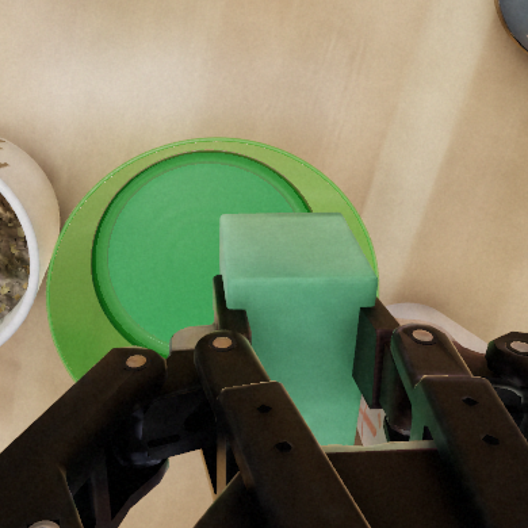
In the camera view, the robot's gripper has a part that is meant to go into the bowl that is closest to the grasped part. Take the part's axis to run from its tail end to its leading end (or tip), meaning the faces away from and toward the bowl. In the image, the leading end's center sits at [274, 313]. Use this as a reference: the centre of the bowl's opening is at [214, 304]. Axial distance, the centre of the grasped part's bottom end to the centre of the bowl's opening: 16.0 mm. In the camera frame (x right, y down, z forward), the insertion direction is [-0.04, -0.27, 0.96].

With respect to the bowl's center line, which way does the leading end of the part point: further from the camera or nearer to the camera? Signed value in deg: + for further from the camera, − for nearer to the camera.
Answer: -9
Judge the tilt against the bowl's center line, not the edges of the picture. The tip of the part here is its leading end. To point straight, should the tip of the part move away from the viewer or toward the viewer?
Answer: away
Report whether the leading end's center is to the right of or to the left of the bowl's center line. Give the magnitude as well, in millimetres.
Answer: right, 19.0 mm
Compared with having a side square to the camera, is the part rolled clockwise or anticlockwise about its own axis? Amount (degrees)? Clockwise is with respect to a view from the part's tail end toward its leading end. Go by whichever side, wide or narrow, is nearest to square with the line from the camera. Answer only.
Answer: clockwise, 14°
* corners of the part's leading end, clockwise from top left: [219, 212], [342, 210], [321, 399], [218, 401]
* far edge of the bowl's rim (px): [254, 438]
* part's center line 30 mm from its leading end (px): [289, 375]
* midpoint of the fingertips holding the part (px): [283, 300]
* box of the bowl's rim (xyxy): [50, 141, 375, 444]
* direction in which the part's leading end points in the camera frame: [-0.01, -0.43, 0.90]
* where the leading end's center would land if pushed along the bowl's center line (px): [267, 294]
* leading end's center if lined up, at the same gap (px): [218, 324]
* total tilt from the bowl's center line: 10°
